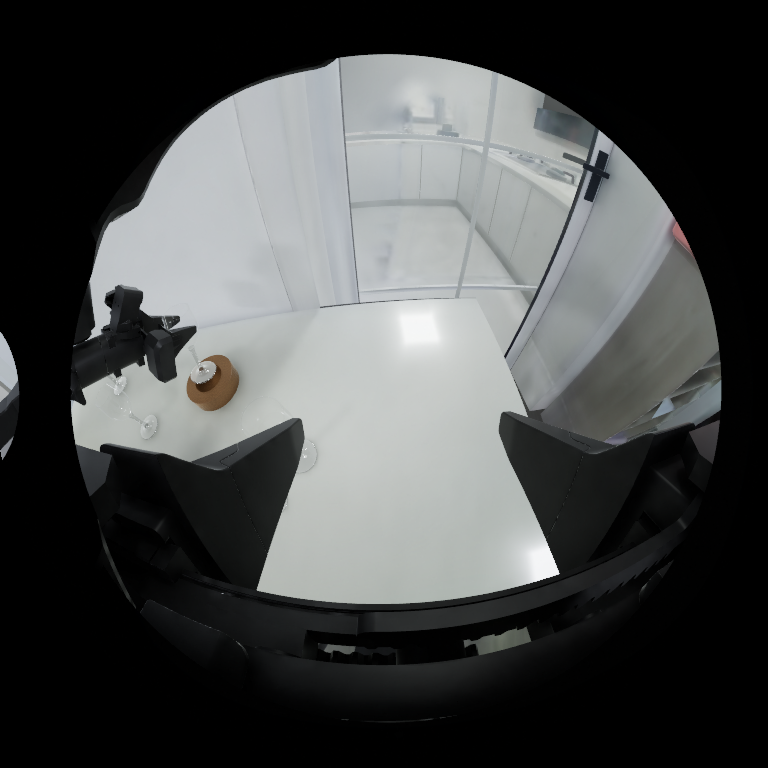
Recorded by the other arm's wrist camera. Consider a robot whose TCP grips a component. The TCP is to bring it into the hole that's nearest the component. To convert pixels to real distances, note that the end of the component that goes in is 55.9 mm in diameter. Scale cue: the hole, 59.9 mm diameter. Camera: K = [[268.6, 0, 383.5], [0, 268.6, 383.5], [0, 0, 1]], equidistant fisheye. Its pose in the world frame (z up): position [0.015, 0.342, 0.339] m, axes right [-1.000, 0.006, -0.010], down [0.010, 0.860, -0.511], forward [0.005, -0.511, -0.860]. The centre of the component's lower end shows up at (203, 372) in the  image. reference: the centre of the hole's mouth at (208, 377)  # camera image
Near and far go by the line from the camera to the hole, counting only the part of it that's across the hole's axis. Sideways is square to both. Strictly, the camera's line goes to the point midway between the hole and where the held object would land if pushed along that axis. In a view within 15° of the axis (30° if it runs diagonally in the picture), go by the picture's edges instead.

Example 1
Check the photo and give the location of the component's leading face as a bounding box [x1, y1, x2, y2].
[190, 361, 216, 384]

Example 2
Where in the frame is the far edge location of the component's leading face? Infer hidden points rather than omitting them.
(197, 365)

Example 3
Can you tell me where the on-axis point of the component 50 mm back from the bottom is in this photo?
(193, 353)

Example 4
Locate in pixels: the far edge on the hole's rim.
(201, 370)

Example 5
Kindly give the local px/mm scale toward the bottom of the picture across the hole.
0.5

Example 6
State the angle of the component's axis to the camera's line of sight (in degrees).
50°

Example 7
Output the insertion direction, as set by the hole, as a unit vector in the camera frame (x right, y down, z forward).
[0.01, 0.51, 0.86]

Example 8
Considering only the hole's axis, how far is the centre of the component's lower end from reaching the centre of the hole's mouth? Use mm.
Hard to tell at this size: probably 0 to 19 mm. A closer look would settle it.

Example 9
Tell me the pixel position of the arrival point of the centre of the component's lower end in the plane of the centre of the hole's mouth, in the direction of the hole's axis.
(204, 374)

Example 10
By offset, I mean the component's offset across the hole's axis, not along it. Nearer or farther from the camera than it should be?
farther

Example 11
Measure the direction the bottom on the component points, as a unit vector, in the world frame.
[0.11, 0.15, -0.98]

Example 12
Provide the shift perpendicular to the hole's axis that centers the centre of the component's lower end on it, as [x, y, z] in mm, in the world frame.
[-11.7, 8.8, 0.0]

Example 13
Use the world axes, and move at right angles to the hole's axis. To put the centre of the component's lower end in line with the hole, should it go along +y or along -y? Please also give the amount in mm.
+y, 9 mm

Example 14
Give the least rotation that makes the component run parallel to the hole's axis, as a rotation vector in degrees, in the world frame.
[-9, 7, 0]

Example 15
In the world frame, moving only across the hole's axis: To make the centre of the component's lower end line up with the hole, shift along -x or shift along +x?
-x

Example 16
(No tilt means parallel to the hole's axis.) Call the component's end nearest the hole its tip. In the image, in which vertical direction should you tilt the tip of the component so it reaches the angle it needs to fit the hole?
Up

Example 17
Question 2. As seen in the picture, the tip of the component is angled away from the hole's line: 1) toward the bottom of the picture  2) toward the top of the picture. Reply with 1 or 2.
1
